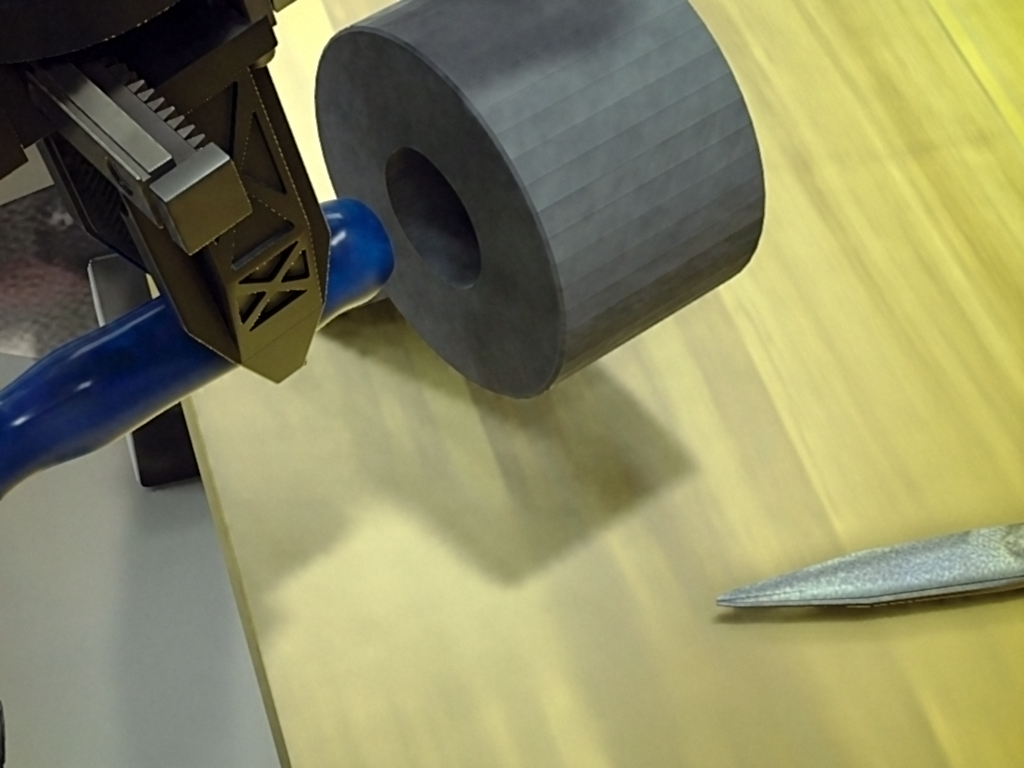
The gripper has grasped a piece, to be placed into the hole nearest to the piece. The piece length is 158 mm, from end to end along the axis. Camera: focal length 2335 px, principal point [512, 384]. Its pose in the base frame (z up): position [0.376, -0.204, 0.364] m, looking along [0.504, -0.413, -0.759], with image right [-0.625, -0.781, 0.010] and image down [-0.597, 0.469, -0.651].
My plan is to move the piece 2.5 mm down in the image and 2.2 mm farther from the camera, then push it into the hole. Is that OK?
Yes. It's already straight, so go ahead.

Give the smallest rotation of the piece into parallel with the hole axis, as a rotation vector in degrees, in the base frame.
[1, 0, 0]

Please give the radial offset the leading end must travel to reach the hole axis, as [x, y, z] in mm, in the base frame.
[-0.6, 0.0, -3.3]

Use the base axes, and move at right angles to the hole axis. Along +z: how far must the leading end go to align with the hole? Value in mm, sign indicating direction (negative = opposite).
-3.3

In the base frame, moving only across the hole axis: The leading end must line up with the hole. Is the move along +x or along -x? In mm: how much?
-x, 0.6 mm
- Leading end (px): [372, 235]
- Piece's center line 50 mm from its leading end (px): [127, 372]
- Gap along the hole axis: 12.6 mm
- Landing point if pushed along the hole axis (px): [430, 203]
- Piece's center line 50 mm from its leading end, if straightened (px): [126, 370]
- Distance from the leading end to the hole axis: 3.4 mm
